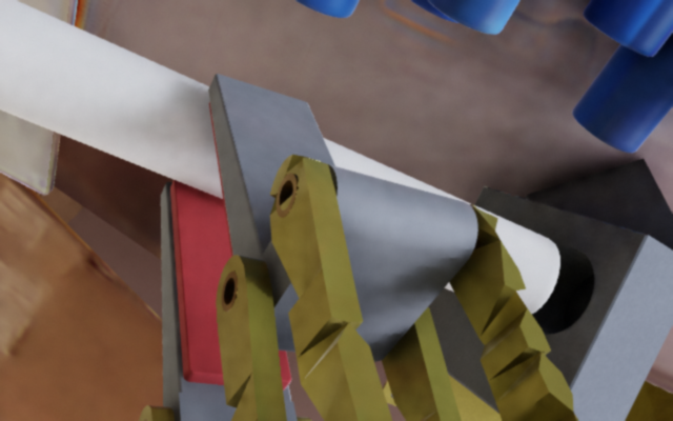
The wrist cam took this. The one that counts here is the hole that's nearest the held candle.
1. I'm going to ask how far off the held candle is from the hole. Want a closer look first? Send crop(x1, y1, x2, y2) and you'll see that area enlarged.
crop(480, 200, 640, 360)
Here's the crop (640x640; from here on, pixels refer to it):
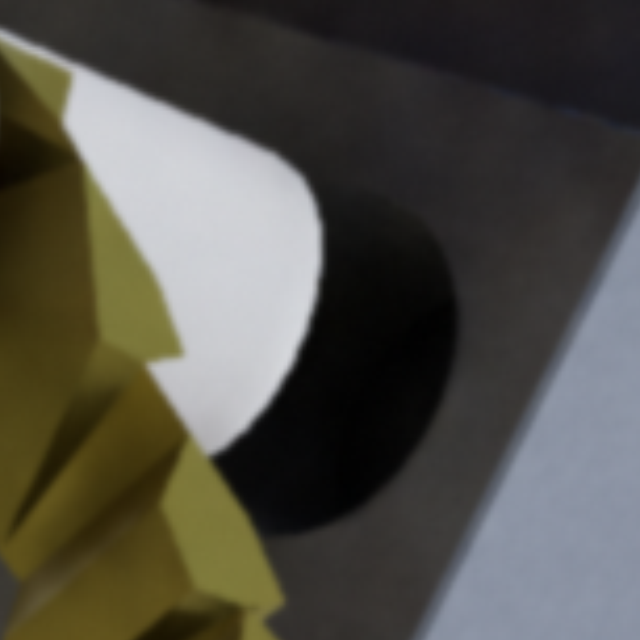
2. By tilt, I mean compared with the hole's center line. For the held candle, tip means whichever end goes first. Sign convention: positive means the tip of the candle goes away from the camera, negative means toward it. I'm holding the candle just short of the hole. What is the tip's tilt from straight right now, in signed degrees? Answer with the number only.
-11
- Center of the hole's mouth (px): [298, 358]
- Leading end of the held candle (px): [213, 312]
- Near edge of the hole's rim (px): [430, 426]
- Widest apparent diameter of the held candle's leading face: 336 px
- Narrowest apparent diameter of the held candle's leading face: 190 px
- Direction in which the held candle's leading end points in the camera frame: [0.89, 0.37, 0.28]
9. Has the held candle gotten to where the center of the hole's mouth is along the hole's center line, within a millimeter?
No
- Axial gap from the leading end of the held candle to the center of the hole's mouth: 8.5 mm
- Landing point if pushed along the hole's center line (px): [293, 353]
